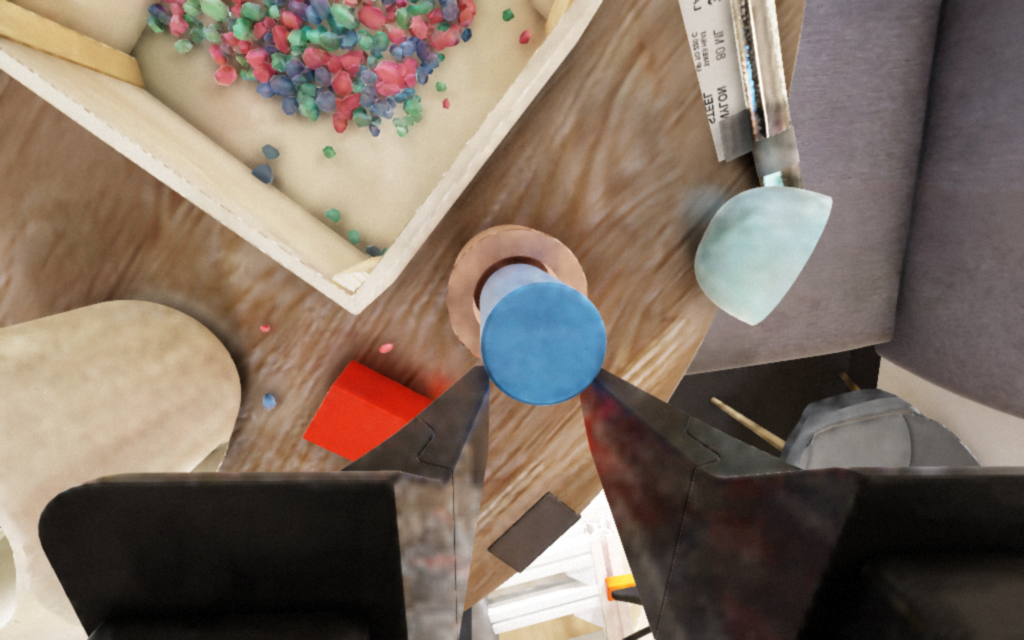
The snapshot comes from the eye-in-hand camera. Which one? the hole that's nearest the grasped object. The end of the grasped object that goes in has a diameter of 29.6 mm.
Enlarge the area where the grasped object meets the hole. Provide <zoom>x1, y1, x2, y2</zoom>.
<zoom>380, 210, 580, 410</zoom>
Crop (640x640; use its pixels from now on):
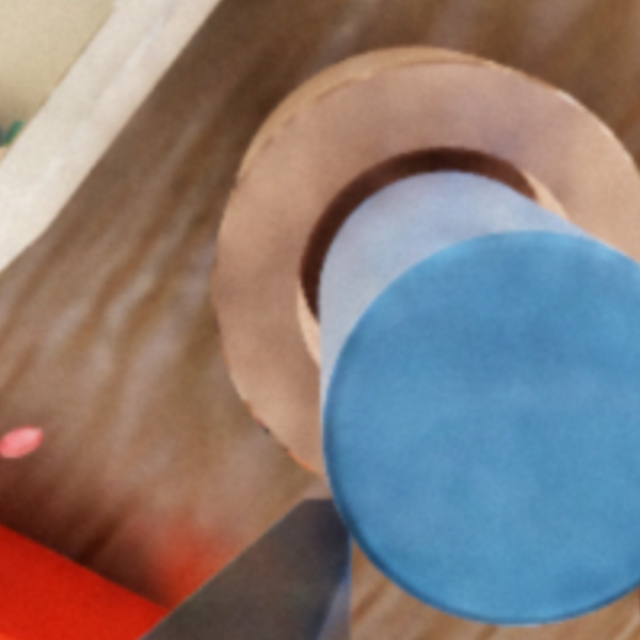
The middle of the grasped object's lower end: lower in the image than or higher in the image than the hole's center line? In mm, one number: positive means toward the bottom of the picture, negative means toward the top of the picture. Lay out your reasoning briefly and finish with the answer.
Leading end at (445, 298), hole at (443, 293)
Gap along the axis ≈ 4.4 mm
Pushed straight in, it lands at (441, 290)
Its miss has a component of 3.4 px toward the top of the picture
Scale that way ≈ 8.15 px/mm
Offset = 3.4 / 8.15 = 0.4 mm
=> -0.4
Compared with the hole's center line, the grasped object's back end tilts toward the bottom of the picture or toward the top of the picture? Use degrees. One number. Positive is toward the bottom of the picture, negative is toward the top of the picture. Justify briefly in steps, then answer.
Leading end at (445, 298)
50 mm back along its center line: (509, 400)
If it were straight, that would be at (513, 436)
The difference has a component of 36.6 px toward the top of the picture
At about 11.99 px/mm, that's 36.6 / 11.99 = 3.1 mm
Its back end leans asin(3.1 / 50) = 4° that way, so its leading end points toward the bottom of the picture
=> -4
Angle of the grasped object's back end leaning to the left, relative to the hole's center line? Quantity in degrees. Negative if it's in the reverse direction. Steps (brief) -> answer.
Leading end at (445, 298)
50 mm back along its center line: (509, 400)
If it were straight, that would be at (513, 436)
The difference has a component of 4.6 px to the left
At about 12.47 px/mm, that's 4.6 / 12.47 = 0.4 mm
Its back end leans asin(0.4 / 50) = 0° that way
=> 0
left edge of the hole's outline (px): (296, 296)
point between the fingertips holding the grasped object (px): (476, 559)
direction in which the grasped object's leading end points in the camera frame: [-0.08, -0.20, 0.98]
